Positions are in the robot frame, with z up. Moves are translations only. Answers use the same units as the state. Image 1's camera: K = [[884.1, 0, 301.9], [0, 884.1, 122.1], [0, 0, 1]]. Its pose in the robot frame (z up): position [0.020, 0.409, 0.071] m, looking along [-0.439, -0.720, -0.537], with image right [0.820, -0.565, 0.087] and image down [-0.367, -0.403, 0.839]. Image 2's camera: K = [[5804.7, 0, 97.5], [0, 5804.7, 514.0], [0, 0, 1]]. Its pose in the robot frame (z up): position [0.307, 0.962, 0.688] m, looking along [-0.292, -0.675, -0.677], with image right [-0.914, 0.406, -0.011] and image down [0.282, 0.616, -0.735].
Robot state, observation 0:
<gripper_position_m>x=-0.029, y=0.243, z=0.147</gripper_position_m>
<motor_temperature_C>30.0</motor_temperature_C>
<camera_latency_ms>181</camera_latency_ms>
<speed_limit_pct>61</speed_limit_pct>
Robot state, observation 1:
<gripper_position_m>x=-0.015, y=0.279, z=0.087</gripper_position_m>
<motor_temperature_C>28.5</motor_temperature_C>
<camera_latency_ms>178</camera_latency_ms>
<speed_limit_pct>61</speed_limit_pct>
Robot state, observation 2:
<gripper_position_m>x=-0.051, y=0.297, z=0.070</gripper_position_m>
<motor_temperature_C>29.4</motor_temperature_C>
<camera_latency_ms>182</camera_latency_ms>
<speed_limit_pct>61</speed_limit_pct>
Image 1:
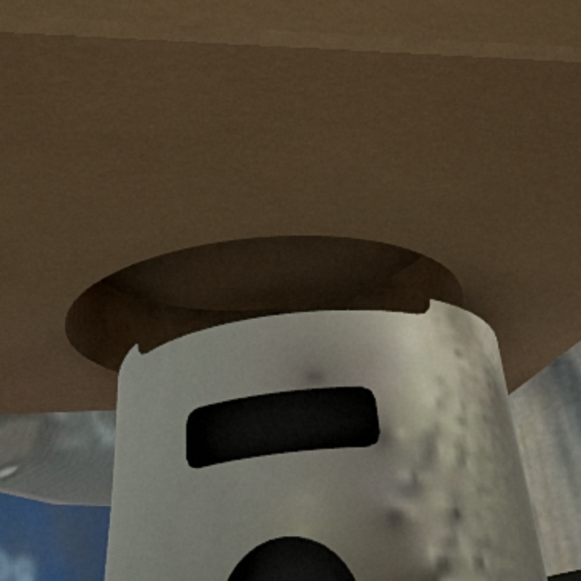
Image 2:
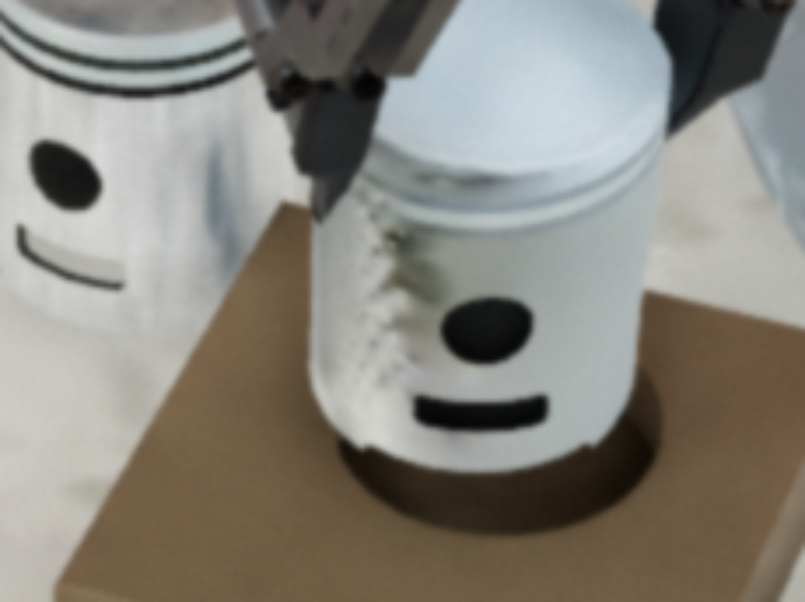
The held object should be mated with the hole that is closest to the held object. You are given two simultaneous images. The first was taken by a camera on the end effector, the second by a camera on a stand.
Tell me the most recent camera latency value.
182 ms
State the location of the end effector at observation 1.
x=-0.015, y=0.279, z=0.087
